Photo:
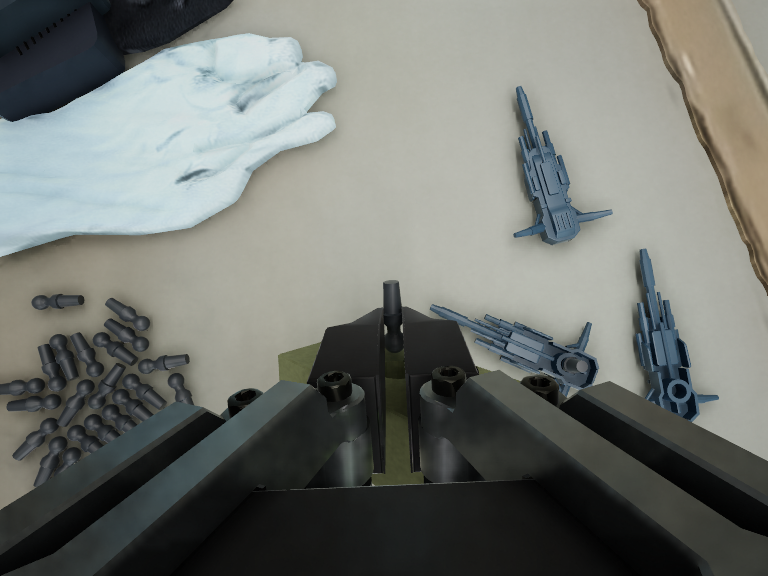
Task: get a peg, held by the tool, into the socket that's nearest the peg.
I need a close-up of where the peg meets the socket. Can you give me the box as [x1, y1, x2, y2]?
[330, 250, 470, 390]
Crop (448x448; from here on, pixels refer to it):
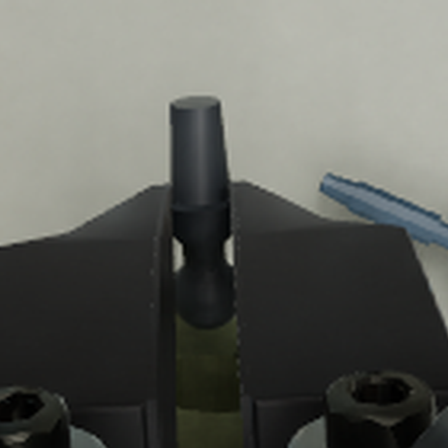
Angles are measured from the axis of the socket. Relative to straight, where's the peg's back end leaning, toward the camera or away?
It's leaning toward the camera.
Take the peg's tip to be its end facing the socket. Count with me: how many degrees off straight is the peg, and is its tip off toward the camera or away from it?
3.0 degrees, away from the camera.
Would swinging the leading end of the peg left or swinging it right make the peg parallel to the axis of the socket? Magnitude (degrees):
3.5° left
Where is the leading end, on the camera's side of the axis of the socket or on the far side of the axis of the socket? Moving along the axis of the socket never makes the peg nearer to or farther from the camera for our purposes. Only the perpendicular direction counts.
far side
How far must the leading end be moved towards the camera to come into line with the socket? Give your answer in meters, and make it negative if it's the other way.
0.0098
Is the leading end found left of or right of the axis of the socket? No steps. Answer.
left
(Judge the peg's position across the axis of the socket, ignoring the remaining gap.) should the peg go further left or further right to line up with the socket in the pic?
further right
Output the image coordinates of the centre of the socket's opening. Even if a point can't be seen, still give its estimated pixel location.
(217, 382)
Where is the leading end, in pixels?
(208, 327)
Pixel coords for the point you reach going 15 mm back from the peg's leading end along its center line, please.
(200, 182)
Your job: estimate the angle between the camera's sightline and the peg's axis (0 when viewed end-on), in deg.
65.9
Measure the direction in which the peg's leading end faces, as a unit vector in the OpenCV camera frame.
[0.06, 0.96, 0.27]
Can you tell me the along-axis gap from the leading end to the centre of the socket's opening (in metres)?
0.0016
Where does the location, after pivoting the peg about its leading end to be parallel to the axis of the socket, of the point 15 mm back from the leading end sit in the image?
(209, 180)
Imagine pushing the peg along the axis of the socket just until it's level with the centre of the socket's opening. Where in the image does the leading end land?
(208, 342)
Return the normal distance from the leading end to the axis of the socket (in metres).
0.0099
